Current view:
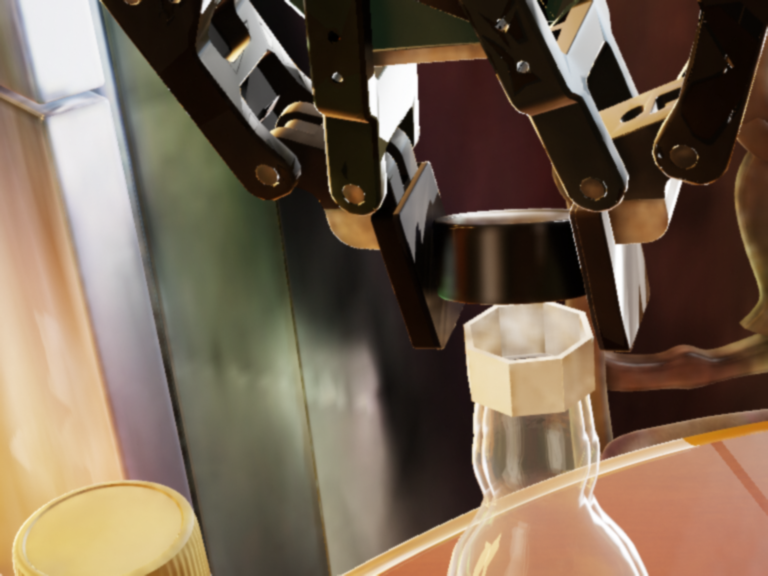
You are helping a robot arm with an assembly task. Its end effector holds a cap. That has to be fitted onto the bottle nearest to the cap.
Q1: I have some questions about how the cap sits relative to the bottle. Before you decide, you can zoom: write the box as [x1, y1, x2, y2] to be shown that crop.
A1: [380, 140, 640, 400]
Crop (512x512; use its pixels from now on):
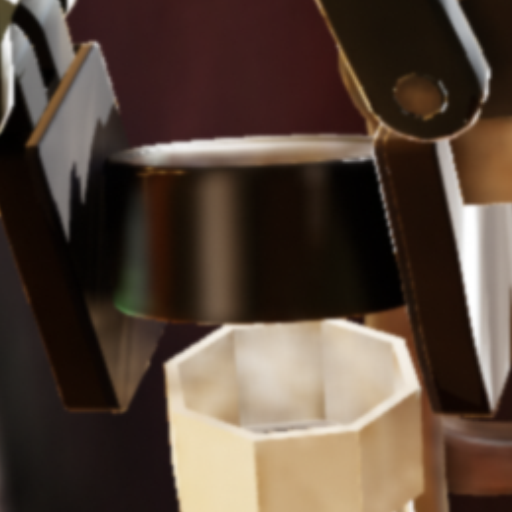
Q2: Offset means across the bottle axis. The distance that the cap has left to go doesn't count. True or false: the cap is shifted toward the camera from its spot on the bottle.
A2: True
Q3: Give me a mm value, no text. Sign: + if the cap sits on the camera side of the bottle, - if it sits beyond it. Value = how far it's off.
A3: 2
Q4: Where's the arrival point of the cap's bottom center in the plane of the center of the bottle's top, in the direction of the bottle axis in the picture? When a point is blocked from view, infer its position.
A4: (272, 384)
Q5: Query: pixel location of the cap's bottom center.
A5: (266, 302)
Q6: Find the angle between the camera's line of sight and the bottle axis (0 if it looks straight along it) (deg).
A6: 61
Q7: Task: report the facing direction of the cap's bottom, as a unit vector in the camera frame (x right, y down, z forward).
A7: [0.06, 0.99, 0.15]
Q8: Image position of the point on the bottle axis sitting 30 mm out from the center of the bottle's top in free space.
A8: (275, 134)
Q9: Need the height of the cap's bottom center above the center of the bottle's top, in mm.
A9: 11
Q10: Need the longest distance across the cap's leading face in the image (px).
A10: 312
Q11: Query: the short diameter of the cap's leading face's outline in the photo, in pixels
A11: 50
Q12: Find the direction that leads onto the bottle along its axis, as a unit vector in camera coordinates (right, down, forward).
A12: [0.10, 0.89, 0.45]
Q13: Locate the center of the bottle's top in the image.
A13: (289, 374)
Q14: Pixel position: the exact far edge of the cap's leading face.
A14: (265, 279)
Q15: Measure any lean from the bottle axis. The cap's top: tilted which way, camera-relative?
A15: Away from the camera.
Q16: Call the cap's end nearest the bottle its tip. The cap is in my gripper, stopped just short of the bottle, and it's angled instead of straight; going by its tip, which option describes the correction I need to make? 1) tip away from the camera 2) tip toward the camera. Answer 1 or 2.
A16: 1
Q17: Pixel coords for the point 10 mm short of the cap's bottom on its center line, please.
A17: (262, 213)
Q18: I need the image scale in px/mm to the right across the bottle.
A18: 8.8
